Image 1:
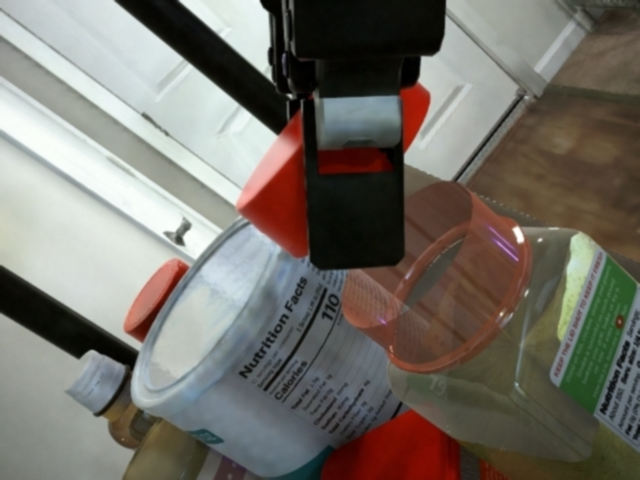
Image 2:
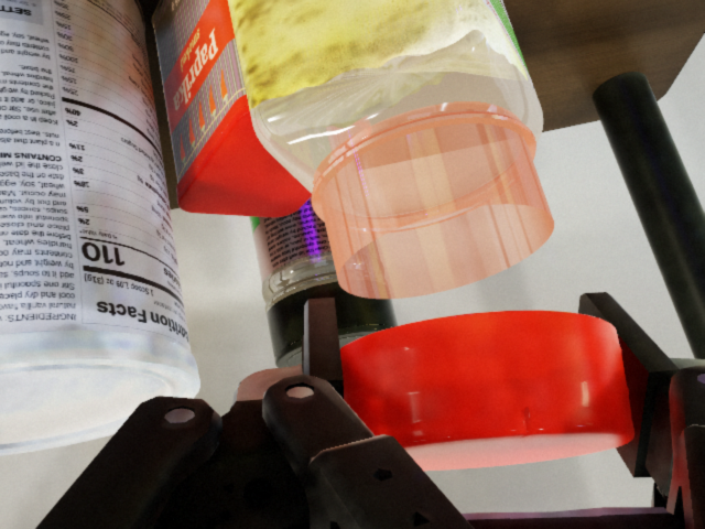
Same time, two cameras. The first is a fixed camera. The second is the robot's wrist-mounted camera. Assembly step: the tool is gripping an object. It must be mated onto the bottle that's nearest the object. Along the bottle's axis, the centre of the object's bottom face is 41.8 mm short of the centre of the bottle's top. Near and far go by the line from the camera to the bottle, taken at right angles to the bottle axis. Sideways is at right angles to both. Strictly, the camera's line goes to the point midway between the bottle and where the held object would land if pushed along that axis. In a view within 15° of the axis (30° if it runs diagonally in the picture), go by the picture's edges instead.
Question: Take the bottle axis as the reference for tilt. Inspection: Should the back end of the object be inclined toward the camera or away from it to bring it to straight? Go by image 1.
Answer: The back end should be inclined 8.6° toward the camera.

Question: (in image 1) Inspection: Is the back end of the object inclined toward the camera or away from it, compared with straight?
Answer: The back end is inclined 8.6° away from the camera.

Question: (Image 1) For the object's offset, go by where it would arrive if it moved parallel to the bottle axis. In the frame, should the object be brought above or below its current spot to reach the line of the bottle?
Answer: Below

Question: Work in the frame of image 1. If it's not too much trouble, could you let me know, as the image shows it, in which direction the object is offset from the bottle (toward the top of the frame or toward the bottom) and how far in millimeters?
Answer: Toward the top of the frame, 8.3 mm

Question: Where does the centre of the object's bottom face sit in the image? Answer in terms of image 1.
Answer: [358, 174]

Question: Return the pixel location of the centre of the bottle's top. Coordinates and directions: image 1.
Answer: [448, 289]

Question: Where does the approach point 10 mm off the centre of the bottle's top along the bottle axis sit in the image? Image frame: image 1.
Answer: [424, 269]

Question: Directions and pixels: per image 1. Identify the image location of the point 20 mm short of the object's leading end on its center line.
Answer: [299, 125]

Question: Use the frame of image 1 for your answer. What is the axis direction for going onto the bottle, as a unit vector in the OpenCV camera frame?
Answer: [0.73, 0.57, 0.37]

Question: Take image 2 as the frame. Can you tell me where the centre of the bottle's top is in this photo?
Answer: [424, 183]

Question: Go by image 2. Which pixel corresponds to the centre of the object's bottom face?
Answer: [471, 351]

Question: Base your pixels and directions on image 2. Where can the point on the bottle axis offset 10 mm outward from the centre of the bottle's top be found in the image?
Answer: [435, 222]

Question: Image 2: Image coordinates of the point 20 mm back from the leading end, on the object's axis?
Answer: [483, 454]

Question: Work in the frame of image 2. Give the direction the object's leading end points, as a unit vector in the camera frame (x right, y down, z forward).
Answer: [-0.07, -0.94, 0.35]

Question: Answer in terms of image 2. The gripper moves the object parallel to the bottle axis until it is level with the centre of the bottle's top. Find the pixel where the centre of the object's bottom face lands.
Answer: [418, 167]

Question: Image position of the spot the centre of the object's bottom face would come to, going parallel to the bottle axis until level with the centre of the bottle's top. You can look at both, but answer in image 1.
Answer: [464, 263]
